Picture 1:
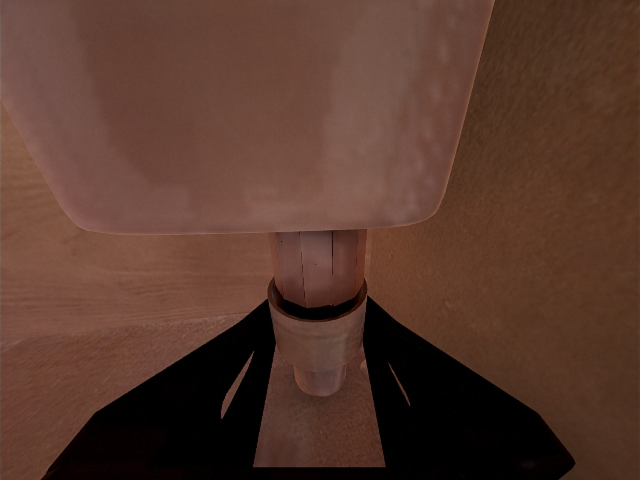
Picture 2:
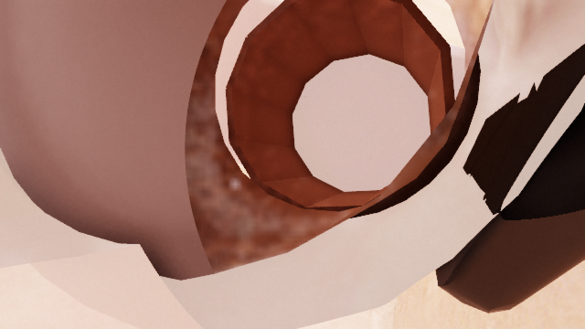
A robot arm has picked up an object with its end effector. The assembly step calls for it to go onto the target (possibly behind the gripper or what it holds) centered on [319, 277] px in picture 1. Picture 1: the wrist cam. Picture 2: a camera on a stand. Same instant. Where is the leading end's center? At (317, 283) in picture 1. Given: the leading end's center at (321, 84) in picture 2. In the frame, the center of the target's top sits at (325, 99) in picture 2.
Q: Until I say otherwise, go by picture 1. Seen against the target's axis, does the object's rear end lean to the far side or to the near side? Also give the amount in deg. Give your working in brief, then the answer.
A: Leading end at (317, 283)
50 mm back along its center line: (319, 352)
If it were straight, that would be at (320, 356)
The difference has a component of 3.4 px to the far side
At about 1.64 px/mm, that's 3.4 / 1.64 = 2.1 mm
Its rear end leans asin(2.1 / 50) = 2° that way, so its leading end points to the near side
So: 2 degrees to the far side
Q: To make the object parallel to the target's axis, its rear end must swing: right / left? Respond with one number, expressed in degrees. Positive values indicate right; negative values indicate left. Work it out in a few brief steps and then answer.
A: Leading end at (317, 283)
50 mm back along its center line: (319, 352)
If it were straight, that would be at (320, 356)
The difference has a component of 1.1 px left
At about 1.76 px/mm, that's 1.1 / 1.76 = 0.6 mm
Its rear end leans asin(0.6 / 50) = 1° that way, so its leading end points right
So: 1
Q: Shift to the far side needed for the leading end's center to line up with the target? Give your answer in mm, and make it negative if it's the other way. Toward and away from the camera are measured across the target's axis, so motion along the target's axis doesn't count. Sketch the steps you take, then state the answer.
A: Picture 1: leading end at (317, 283), target at (319, 277)
Picture 2: leading end at (321, 84), target at (325, 99)
Let g be the gap along the axis, d the offset away from picture 1's camera, and s the offset to the right in picture 1
s ≈ -1.0 mm
In picture 1 it looks 2.7 mm out along the axis: 0.81 g - 0.58 d = 2.7
In picture 2 it looks -1.6 mm across the axis (down is positive): 0.98 d - 0.19 s = -1.6
Solving: g = 2.0 mm, d = -1.8 mm
So: 1.8
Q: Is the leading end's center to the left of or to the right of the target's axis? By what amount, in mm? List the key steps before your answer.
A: Leading end at (317, 283), target at (319, 277)
Gap along the axis ≈ 2.0 mm
Pushed straight on, it lands at (317, 280)
Its miss has a component of 2.2 px left
Scale that way ≈ 2.17 px/mm
Offset = 2.2 / 2.17 = 1.0 mm
So: 1.0 mm left
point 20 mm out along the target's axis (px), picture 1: (320, 310)
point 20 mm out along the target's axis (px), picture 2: (278, 64)
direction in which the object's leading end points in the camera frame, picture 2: [0.38, -0.04, 0.92]
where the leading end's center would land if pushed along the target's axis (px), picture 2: (324, 87)
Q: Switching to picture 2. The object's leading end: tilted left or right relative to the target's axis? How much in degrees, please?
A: 2 degrees right
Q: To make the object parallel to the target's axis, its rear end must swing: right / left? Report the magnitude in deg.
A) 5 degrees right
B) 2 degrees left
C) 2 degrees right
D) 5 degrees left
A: C
